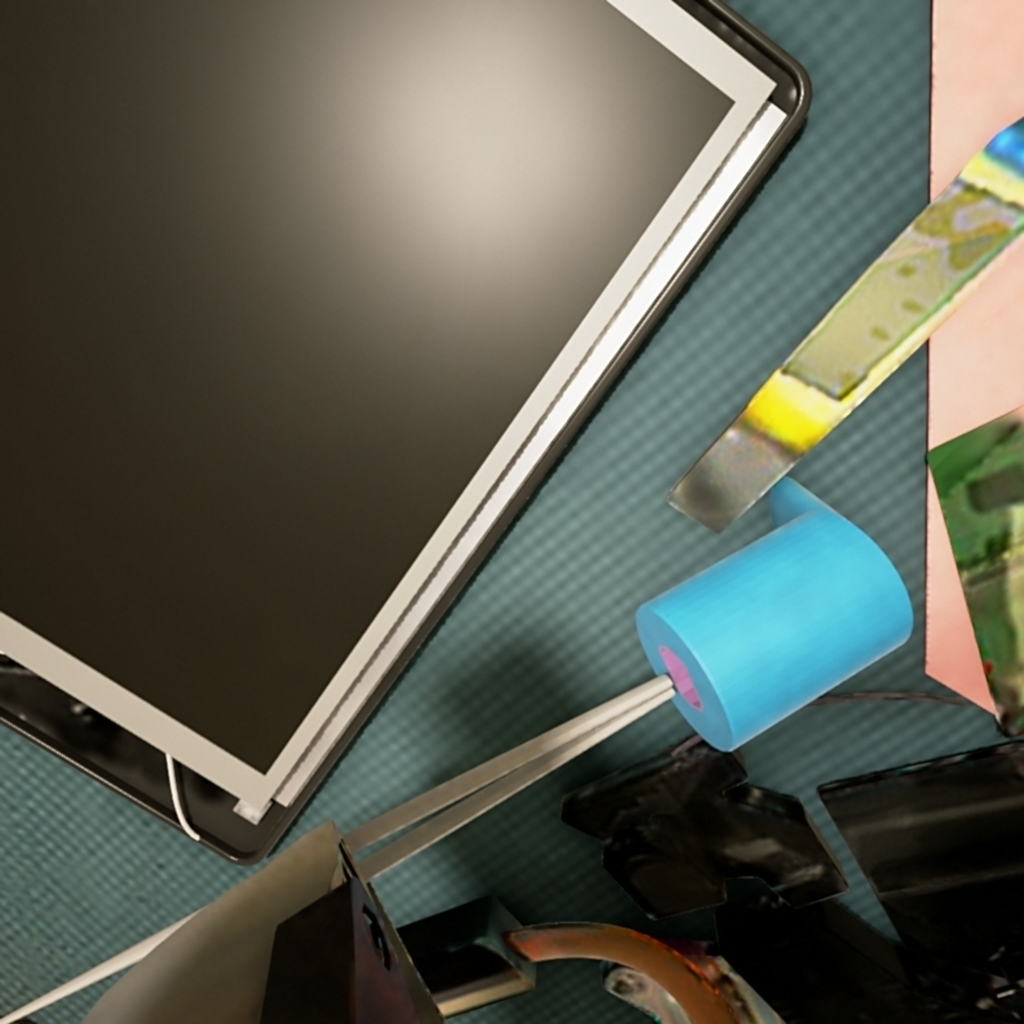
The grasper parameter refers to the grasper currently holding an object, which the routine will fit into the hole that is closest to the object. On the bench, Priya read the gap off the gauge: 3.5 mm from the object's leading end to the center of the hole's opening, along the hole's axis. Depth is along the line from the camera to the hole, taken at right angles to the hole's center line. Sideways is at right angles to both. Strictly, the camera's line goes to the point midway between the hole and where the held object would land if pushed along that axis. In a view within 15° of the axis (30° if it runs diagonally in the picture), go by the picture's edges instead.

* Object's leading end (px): [669, 684]
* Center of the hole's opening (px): [680, 678]
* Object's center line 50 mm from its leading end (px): [397, 836]
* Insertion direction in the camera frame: [0.87, -0.45, 0.18]
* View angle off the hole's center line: 74°
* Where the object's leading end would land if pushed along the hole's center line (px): [687, 673]
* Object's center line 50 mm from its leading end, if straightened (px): [401, 843]
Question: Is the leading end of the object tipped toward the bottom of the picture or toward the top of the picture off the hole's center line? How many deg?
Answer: Down, 1°
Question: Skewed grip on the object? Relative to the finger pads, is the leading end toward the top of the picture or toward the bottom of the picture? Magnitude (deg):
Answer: Down, 2°
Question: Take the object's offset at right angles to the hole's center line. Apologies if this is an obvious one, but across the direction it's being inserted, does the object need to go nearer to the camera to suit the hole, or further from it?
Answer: further
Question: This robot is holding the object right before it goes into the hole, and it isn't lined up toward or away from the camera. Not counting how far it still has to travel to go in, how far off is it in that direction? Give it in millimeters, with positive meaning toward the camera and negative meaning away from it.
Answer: +4.8 mm
